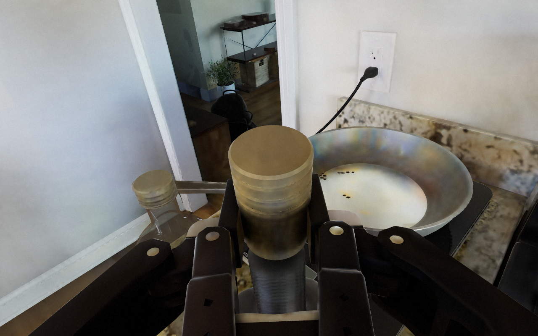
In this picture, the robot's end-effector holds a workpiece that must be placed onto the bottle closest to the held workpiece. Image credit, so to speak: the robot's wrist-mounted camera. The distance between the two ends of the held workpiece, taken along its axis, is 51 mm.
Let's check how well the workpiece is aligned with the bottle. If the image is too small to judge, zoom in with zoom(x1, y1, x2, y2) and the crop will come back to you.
zoom(160, 60, 430, 330)
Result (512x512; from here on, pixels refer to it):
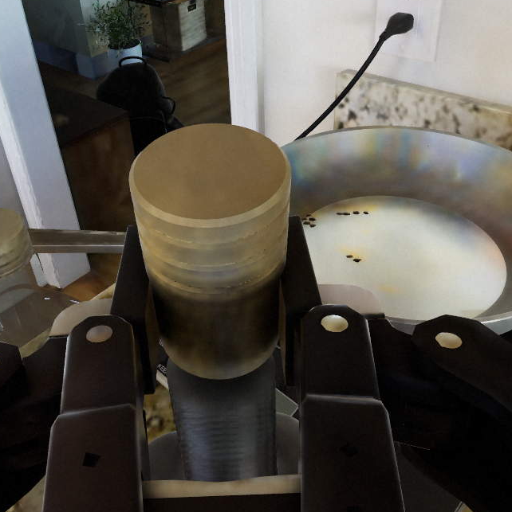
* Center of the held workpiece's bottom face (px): (219, 326)
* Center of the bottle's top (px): (220, 366)
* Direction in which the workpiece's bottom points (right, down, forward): [0.05, 0.74, 0.67]
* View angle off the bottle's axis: 40 deg
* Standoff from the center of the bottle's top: 15 mm
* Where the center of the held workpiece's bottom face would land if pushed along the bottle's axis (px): (223, 365)
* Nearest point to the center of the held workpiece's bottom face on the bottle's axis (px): (216, 327)
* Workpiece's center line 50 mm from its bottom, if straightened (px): (203, 151)

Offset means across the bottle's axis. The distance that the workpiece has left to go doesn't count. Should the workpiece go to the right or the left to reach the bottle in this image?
The left

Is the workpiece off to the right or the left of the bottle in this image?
The right

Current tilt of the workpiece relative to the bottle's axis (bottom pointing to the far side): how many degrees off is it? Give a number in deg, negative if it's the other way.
8
